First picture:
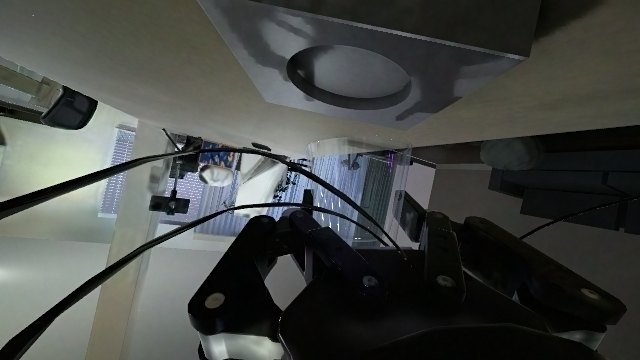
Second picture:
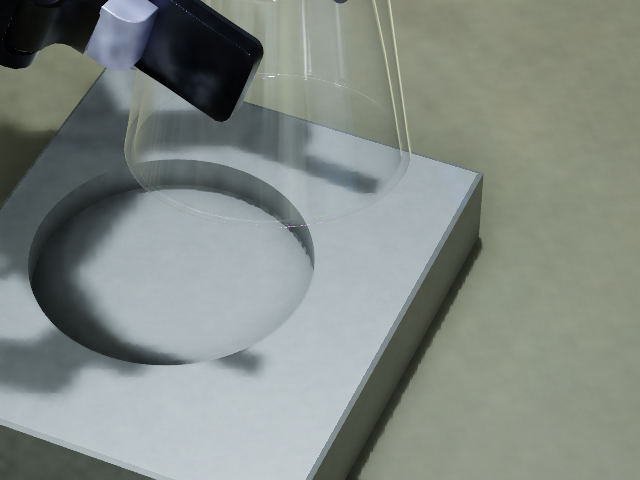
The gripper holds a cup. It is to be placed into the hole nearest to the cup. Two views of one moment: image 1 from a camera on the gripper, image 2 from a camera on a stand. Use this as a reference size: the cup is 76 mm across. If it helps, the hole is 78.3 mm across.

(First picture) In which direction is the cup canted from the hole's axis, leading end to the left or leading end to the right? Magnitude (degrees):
11° left
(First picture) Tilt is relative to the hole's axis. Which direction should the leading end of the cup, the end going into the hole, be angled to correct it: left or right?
right
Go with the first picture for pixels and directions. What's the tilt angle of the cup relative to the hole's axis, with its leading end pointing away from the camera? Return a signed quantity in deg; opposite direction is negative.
3
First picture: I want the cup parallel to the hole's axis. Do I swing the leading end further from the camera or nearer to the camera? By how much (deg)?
3° nearer
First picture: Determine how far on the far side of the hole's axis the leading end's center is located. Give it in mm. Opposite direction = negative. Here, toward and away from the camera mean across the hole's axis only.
22.8
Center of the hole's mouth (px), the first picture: [346, 86]
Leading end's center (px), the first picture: [356, 148]
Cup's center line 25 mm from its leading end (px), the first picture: [356, 182]
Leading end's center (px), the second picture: [268, 148]
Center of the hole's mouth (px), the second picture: [171, 258]
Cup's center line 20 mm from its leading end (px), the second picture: [268, 84]
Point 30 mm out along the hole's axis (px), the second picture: [167, 179]
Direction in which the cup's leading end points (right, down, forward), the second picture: [-0.02, 0.82, 0.57]
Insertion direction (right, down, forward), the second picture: [-0.01, 0.70, 0.71]
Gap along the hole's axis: 34.3 mm
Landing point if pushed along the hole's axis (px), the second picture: [269, 239]
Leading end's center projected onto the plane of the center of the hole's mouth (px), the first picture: [366, 103]
